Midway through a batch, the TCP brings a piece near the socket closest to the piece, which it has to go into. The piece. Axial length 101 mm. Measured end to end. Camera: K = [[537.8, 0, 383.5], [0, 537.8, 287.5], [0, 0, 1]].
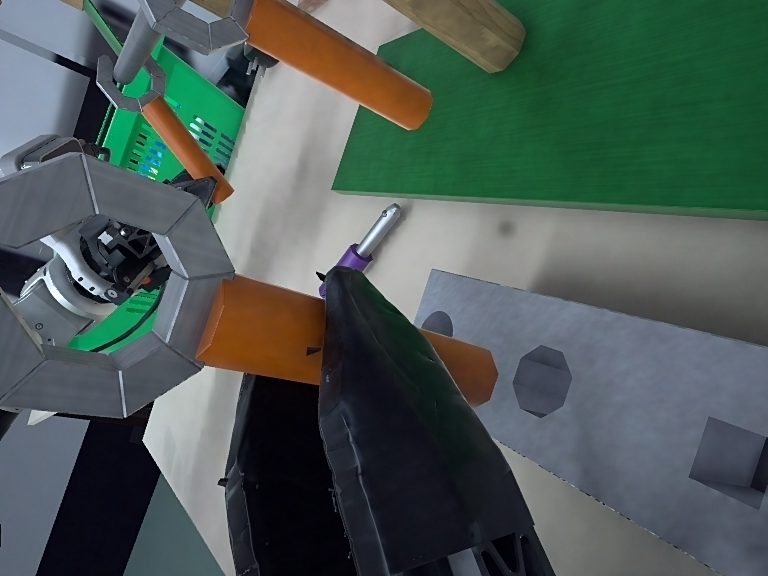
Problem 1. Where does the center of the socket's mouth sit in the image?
(540, 380)
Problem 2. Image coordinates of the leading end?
(471, 376)
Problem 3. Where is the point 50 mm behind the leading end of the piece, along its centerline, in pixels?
(298, 335)
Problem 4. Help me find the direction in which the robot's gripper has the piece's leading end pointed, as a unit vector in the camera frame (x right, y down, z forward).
[0.73, 0.25, 0.64]
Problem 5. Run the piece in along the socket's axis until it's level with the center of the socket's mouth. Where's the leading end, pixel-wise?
(532, 392)
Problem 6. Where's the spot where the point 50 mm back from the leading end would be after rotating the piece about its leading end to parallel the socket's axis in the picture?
(283, 329)
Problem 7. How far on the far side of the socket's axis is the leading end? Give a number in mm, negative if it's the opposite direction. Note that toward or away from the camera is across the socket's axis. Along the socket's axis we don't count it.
1.8
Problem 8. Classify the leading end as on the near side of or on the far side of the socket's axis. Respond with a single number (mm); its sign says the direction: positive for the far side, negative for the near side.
1.8
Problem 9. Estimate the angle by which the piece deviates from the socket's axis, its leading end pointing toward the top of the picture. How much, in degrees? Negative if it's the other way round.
0
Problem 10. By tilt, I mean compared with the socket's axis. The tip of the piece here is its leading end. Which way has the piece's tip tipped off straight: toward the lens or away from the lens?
Away from the lens, by 8°.
